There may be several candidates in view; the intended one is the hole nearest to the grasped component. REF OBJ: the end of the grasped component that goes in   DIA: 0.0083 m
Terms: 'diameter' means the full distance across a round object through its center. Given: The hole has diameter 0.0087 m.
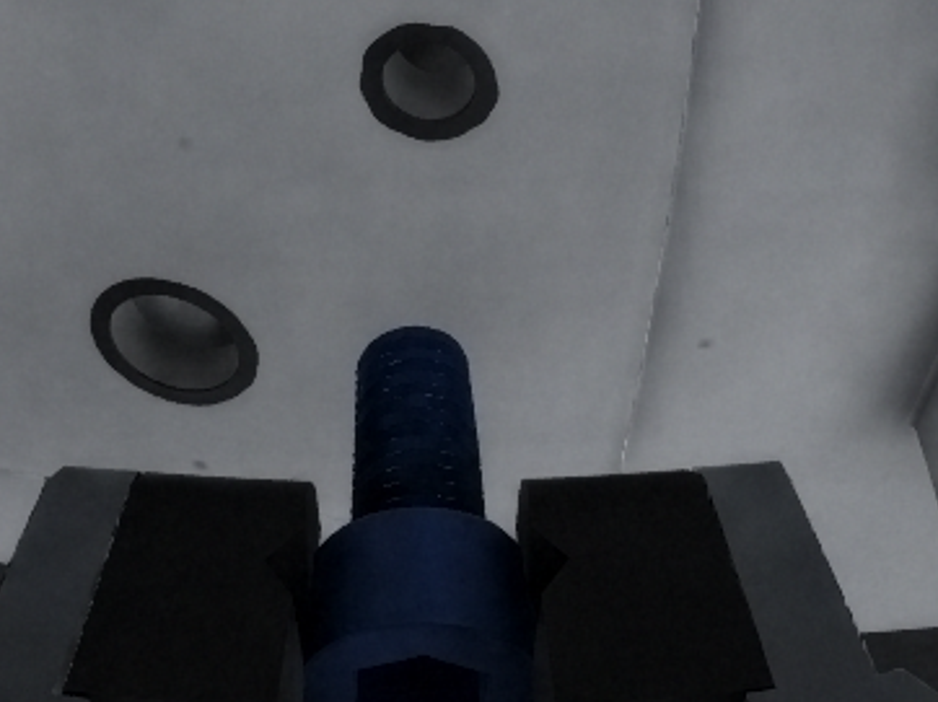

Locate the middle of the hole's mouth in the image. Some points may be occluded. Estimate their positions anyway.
(428, 84)
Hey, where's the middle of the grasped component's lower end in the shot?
(412, 365)
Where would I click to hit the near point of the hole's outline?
(434, 42)
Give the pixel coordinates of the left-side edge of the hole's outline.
(381, 76)
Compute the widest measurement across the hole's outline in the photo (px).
95 px
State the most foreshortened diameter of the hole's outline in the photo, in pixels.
81 px
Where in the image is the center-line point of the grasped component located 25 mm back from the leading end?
(418, 640)
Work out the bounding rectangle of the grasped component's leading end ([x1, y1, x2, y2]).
[356, 320, 468, 408]
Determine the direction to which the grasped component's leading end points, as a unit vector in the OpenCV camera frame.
[-0.01, -0.40, 0.91]
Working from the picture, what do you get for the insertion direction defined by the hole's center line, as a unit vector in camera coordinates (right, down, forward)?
[0.12, -0.54, 0.83]
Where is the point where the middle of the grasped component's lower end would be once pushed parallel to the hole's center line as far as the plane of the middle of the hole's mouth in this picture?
(446, 150)
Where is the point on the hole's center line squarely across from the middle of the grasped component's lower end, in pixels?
(386, 291)
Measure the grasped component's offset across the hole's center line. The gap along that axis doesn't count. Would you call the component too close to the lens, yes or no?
No
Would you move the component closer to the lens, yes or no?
Yes
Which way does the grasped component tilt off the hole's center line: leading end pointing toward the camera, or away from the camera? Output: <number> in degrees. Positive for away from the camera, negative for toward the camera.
10.0
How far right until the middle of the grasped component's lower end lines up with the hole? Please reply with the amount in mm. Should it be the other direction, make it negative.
-2.8
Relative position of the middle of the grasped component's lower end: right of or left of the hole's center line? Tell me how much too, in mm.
right, 2.8 mm
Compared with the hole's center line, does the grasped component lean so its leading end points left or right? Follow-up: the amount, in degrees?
left, 5.9°
